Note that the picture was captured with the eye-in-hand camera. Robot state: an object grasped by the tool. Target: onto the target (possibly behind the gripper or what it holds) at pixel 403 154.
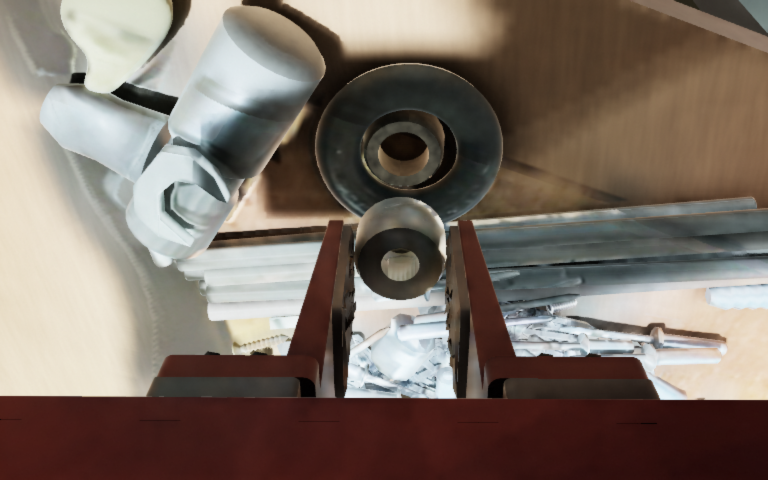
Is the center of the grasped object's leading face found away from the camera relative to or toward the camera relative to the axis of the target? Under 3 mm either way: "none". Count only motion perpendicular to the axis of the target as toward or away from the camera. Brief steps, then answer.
Leading end at [400, 236], target at [403, 154]
Gap along the axis ≈ 25.6 mm
Pushed straight on, it lands at [402, 182]
Its miss has a component of 27.7 px away from the camera
Scale that way ≈ 3.09 px/mm
Offset = 27.7 / 3.09 = 9.0 mm
Answer: away
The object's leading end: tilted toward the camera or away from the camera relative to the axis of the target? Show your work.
If it were straight, the object would be seen about 36° from end-on
It's seen about 29° from end-on
Its back end leans 36 - 29 = 7° toward the camera, so its leading end points away from the camera
Answer: away
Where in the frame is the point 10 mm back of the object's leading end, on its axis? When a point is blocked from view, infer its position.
[400, 256]
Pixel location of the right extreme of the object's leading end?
[445, 237]
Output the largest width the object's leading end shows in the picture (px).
89 px
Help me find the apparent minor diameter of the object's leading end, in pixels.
77 px
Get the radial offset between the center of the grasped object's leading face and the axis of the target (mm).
9.0 mm
